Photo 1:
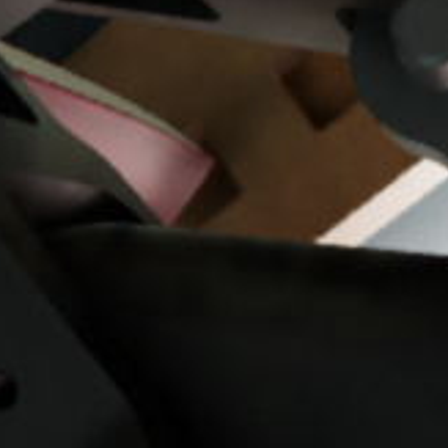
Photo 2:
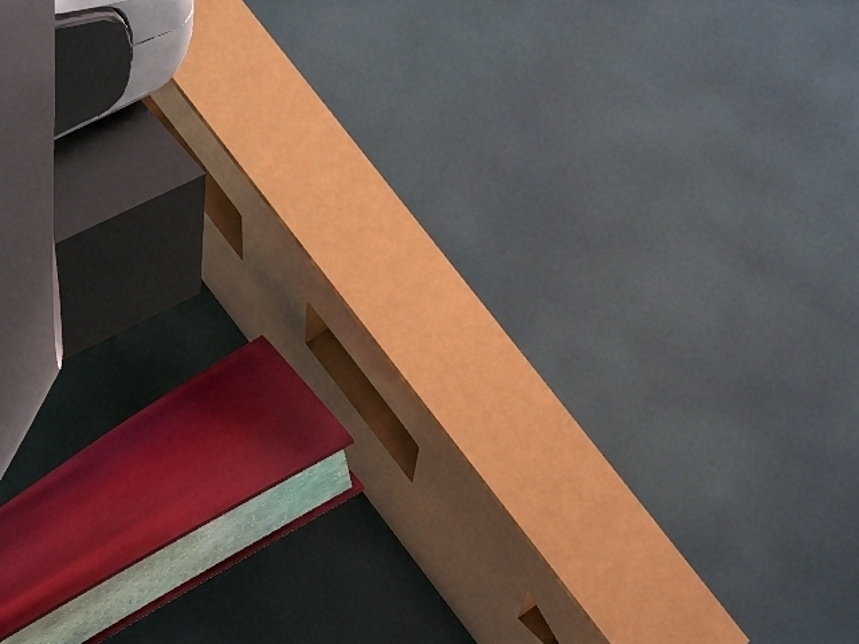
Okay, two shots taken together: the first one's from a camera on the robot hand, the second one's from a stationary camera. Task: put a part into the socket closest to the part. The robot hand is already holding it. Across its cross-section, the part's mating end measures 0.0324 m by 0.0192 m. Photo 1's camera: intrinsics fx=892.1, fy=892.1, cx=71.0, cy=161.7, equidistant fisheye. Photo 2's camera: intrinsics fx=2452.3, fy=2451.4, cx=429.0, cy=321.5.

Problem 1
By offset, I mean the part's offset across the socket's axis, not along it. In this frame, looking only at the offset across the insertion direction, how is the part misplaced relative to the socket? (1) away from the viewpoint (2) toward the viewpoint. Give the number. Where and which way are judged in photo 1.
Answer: 2
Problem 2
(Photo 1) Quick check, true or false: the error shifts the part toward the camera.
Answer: True
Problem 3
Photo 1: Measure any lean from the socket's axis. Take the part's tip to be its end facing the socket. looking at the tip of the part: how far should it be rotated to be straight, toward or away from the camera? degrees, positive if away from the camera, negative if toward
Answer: -1.7°
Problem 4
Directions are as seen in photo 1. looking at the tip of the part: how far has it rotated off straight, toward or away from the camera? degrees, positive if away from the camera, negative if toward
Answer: +1.7°
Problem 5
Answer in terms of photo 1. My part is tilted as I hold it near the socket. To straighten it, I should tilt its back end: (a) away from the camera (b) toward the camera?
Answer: a
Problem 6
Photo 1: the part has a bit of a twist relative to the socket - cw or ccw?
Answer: ccw
